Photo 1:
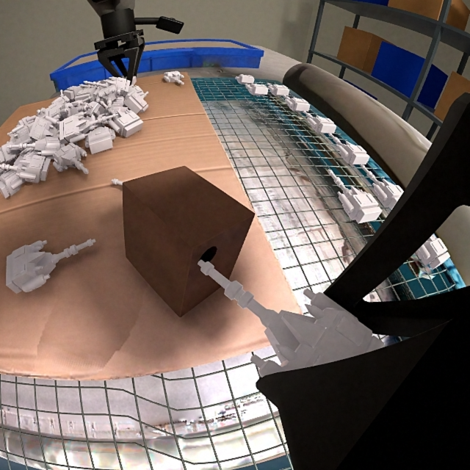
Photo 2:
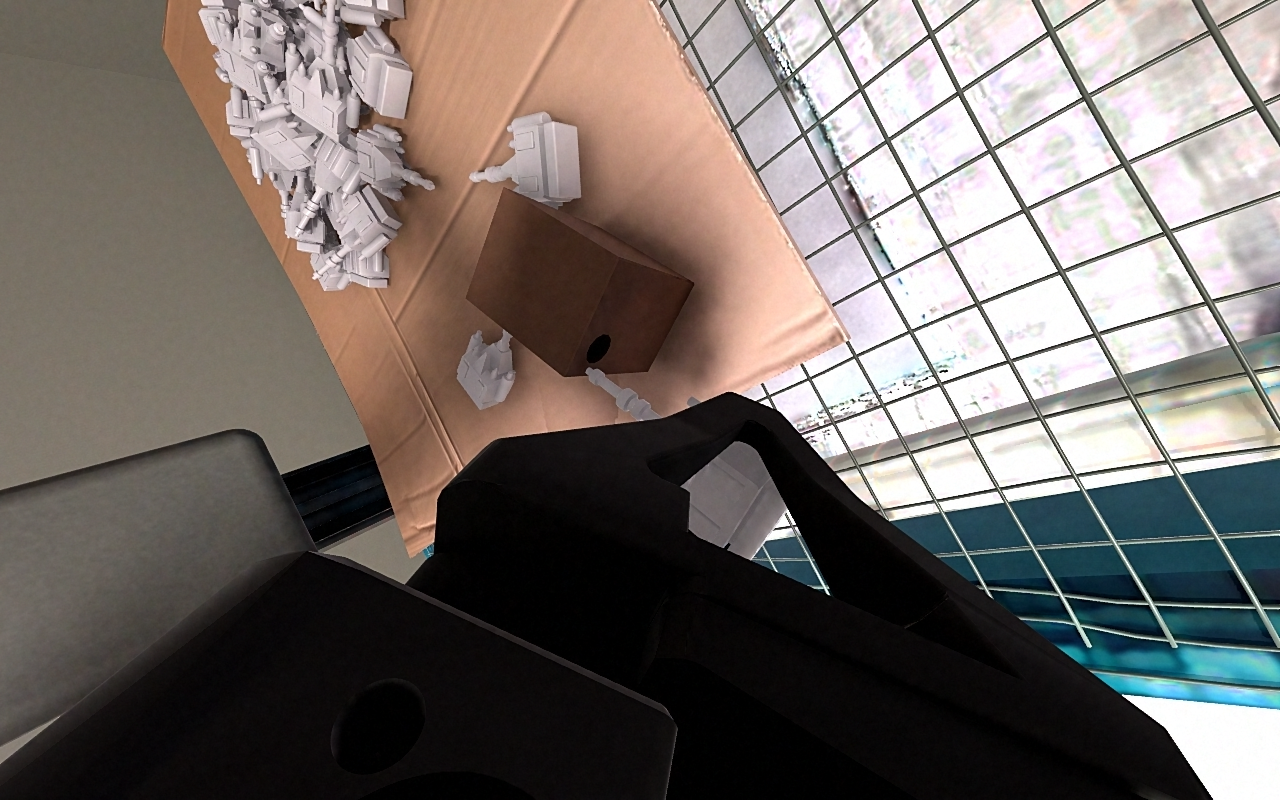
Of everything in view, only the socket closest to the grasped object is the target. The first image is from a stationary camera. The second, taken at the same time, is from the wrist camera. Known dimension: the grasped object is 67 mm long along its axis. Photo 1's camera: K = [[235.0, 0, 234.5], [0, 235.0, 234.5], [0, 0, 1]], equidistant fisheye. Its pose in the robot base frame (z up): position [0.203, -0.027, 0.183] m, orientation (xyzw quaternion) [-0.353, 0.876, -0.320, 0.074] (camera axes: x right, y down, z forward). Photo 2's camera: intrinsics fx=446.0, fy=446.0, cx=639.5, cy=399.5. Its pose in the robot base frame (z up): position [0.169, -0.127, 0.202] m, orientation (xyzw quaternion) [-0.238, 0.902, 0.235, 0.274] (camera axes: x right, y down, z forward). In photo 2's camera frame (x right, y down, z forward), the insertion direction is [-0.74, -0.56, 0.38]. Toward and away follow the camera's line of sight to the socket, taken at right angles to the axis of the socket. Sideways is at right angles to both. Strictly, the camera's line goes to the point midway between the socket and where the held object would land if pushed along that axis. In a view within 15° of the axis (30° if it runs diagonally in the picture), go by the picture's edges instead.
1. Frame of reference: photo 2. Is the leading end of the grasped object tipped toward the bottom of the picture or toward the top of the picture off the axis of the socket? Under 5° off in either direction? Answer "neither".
neither

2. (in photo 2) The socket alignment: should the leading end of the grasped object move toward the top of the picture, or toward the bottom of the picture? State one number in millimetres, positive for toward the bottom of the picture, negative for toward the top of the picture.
-7.0

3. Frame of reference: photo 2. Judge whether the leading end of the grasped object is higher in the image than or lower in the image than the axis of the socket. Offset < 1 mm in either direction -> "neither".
Lower

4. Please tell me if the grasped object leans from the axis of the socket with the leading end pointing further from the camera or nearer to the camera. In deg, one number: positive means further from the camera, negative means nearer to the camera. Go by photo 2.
+1.4
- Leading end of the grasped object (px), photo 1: (199, 262)
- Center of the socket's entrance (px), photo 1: (207, 256)
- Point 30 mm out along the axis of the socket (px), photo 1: (268, 308)
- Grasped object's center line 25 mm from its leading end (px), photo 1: (254, 306)
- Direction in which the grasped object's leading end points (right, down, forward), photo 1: [-0.76, -0.55, 0.35]
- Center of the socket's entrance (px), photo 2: (598, 349)
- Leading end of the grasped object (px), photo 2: (588, 370)
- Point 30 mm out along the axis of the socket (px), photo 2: (675, 405)
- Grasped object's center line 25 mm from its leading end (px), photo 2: (650, 417)
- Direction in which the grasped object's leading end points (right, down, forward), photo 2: [-0.74, -0.54, 0.40]
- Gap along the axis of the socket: 1.6 mm
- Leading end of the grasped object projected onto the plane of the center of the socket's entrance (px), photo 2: (584, 367)
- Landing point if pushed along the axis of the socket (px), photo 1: (196, 259)
